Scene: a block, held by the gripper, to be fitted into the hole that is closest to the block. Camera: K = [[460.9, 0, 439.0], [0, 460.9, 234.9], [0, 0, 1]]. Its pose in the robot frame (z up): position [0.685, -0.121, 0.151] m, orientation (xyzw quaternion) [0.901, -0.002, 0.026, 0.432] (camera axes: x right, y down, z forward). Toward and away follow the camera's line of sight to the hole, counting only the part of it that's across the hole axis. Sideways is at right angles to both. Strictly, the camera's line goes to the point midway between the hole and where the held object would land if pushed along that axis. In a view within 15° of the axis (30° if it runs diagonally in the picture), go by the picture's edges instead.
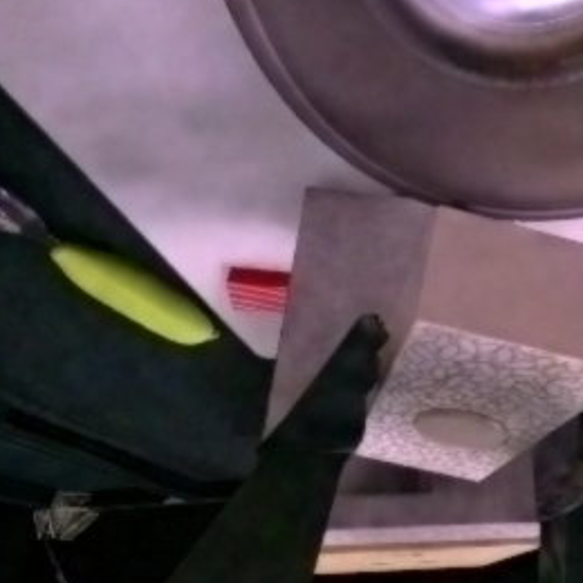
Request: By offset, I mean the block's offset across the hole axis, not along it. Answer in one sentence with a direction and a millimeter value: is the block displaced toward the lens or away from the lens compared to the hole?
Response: It is displaced 10 mm away from the lens.

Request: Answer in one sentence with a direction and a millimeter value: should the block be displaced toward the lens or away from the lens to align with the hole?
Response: It should be displaced 10 mm toward the lens.

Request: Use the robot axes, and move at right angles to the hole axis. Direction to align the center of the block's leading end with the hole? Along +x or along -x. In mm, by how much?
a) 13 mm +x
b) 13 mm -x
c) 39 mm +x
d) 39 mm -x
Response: b

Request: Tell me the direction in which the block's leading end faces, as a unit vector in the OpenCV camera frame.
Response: [-0.23, 0.61, 0.75]

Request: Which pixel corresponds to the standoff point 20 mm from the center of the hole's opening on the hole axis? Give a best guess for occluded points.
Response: [376, 421]

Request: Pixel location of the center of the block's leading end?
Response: [421, 422]

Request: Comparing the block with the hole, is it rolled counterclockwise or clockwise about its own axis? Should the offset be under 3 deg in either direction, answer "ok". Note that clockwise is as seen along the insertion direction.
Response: clockwise

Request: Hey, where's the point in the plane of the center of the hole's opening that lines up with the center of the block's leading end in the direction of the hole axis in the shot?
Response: [416, 430]

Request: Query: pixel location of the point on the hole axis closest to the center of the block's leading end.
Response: [369, 437]

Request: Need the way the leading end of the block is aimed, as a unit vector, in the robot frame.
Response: [-0.22, -0.98, 0.00]

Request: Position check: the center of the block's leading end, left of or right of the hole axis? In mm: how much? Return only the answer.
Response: right, 10 mm

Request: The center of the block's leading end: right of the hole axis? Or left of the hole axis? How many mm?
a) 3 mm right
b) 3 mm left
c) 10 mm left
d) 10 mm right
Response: d

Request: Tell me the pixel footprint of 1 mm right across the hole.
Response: 3.8

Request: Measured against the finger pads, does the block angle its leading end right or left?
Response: right

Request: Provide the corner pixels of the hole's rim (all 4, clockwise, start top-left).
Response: [304, 399], [428, 402], [432, 493], [292, 496]

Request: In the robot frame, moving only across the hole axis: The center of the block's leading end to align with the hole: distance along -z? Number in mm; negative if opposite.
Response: -4

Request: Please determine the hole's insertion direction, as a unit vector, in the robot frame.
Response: [-0.21, -0.98, 0.00]

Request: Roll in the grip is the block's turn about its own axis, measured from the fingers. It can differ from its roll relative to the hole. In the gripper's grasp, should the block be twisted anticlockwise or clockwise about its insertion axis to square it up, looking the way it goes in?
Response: Anticlockwise

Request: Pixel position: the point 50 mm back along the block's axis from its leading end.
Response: [477, 339]
